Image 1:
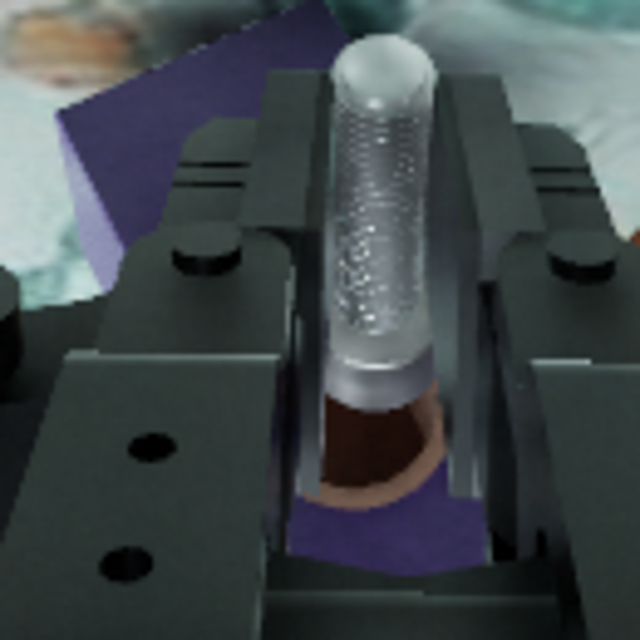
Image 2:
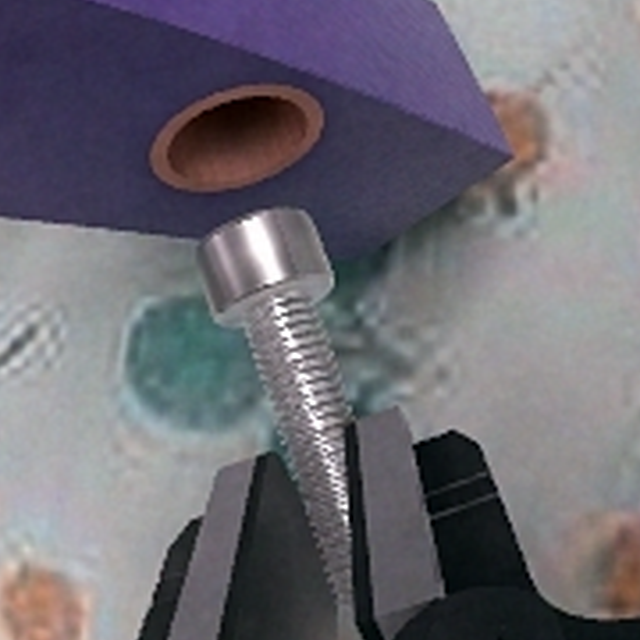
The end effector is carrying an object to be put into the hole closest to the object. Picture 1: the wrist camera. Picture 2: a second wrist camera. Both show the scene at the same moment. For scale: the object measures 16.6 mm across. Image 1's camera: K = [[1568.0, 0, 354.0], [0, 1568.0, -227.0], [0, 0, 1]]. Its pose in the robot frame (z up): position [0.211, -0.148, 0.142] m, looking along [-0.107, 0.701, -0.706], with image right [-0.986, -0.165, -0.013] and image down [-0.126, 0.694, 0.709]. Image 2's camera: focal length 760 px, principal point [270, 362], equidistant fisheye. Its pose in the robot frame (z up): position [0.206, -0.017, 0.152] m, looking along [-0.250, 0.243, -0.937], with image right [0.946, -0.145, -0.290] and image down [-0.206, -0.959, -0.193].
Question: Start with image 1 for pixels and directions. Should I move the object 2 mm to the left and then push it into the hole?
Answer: Not yet. Tilt the object's tail end 4° nearer to the camera, pivoting on its leading end. Then make that move, and push it straight in.
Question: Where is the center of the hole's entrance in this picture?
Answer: [351, 400]
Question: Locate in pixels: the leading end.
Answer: [374, 345]
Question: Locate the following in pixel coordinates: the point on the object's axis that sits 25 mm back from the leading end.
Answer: [378, 221]
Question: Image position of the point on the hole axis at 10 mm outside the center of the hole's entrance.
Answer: [353, 364]
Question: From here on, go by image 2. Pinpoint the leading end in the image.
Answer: [251, 235]
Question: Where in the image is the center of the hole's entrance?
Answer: [238, 142]
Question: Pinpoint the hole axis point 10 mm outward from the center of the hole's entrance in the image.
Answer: [257, 200]
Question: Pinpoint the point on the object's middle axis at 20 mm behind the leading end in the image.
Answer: [299, 373]
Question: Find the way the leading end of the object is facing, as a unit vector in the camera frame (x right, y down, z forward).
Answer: [-0.31, -0.93, 0.21]
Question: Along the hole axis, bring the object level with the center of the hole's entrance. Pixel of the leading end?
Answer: [224, 149]
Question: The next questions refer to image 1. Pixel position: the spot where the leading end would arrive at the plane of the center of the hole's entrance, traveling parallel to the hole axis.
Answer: [370, 398]
